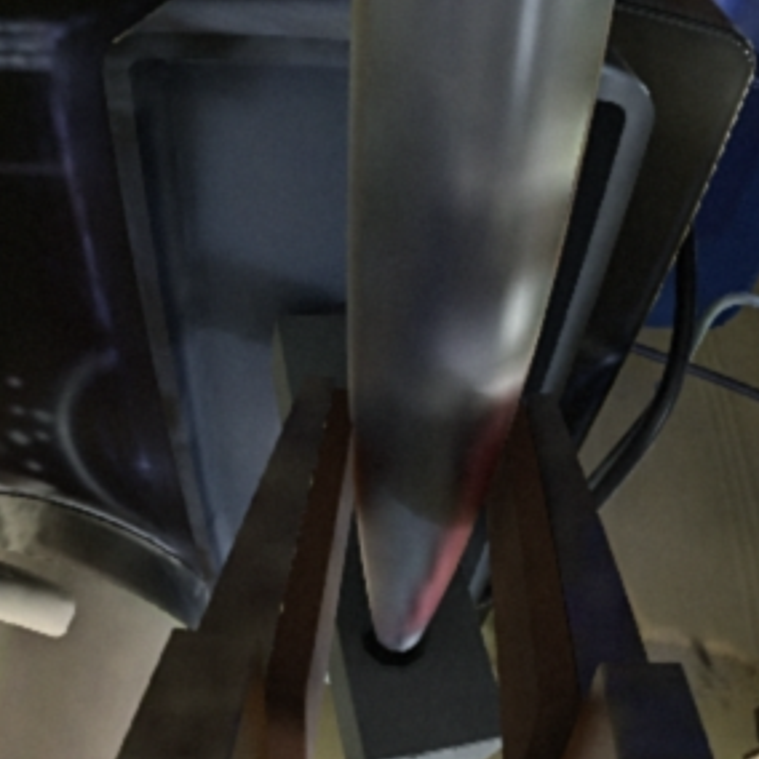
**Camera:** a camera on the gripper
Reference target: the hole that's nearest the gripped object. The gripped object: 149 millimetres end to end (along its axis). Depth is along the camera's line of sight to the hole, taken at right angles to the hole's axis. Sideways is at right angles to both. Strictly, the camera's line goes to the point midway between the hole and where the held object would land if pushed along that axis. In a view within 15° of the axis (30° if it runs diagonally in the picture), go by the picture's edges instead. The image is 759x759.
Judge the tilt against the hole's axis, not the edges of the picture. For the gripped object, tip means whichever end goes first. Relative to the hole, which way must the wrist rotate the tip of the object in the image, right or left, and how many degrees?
Left, 7 degrees
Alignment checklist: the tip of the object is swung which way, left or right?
right
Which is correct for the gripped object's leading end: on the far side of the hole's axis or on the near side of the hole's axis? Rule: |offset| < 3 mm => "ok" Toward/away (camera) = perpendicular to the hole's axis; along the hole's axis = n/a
ok
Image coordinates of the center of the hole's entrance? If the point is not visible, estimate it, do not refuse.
(395, 633)
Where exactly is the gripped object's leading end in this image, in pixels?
(397, 629)
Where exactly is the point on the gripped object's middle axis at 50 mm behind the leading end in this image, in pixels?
(428, 428)
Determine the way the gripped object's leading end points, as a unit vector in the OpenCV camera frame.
[-0.03, 0.69, 0.73]
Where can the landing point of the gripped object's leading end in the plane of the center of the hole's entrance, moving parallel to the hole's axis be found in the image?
(394, 635)
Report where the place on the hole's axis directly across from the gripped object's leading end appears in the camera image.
(398, 626)
